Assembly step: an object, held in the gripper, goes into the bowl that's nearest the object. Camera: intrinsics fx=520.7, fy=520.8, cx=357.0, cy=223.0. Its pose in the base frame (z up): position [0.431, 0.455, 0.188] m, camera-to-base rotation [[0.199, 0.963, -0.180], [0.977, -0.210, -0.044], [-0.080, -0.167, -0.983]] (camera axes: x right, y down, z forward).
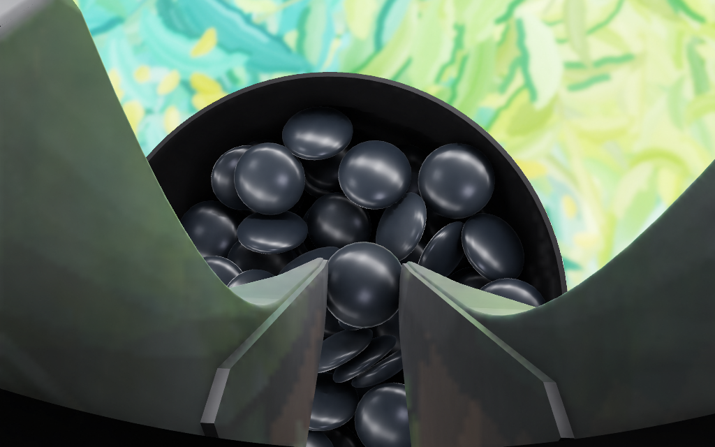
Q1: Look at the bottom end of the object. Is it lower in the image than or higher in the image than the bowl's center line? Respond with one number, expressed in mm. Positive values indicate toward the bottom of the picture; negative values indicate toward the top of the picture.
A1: -4
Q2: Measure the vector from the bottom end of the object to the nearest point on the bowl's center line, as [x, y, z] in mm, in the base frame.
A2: [1.3, -12.7, 0.0]
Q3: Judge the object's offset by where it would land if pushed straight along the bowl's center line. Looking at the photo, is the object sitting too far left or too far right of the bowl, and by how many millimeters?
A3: Too far right, 12 mm
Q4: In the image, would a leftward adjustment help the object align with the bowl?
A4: Yes
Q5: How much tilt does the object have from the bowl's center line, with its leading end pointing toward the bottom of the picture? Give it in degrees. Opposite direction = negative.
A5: -3
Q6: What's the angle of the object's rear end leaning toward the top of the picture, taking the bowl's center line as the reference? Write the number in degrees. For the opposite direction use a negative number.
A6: -3
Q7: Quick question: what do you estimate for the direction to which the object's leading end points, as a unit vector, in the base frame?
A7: [-0.09, -0.13, -0.99]
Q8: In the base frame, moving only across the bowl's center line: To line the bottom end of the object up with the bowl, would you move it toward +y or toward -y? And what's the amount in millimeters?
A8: -y, 13 mm
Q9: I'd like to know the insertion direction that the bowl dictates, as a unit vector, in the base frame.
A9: [0.00, 0.00, -1.00]
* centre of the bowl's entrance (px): (318, 299)
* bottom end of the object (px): (363, 284)
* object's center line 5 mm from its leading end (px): (364, 284)
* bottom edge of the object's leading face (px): (363, 327)
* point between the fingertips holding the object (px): (362, 274)
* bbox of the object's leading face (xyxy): [321, 242, 404, 327]
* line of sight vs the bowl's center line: 9°
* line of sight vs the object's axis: 4°
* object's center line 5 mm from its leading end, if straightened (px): (361, 283)
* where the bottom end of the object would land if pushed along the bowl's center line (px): (364, 285)
